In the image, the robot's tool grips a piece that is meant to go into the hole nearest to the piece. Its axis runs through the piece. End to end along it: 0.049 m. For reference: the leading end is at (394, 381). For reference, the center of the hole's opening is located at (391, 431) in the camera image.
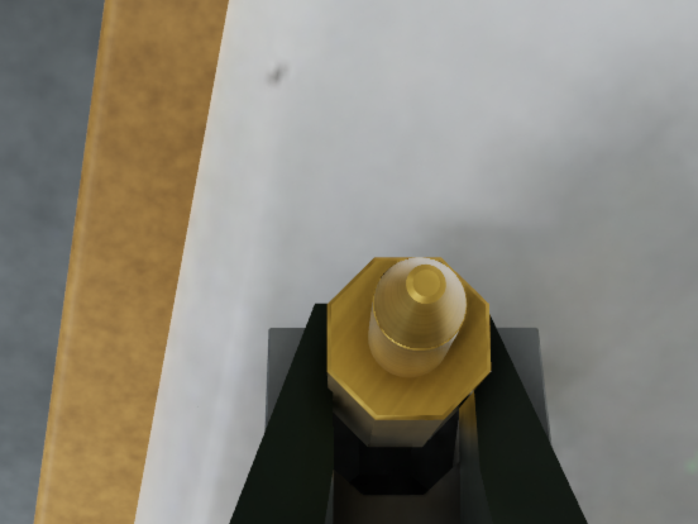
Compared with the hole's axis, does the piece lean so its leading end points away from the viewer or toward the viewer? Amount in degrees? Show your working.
If it were straight, the piece would be seen about 33° from end-on
It's seen about 7° from end-on
Its rear end leans 33 - 7 = 26° toward the viewer, so its leading end points away from the viewer
Answer: 26° away
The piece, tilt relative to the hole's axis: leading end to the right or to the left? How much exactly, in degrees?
2° left
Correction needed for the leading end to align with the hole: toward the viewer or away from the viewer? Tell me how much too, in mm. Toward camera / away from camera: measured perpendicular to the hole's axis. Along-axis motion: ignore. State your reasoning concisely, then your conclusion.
Leading end at (394, 381), hole at (391, 431)
Gap along the axis ≈ 4.0 mm
Pushed straight in, it lands at (392, 405)
Its miss has a component of 26.9 px away from the viewer
Scale that way ≈ 9.15 px/mm
Offset = 26.9 / 9.15 = 2.9 mm
Answer: 2.9 mm toward
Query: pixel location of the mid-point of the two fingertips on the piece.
(397, 334)
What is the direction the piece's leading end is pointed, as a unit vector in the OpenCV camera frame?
[-0.02, 0.25, 0.97]
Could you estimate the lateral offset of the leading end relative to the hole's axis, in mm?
2.9
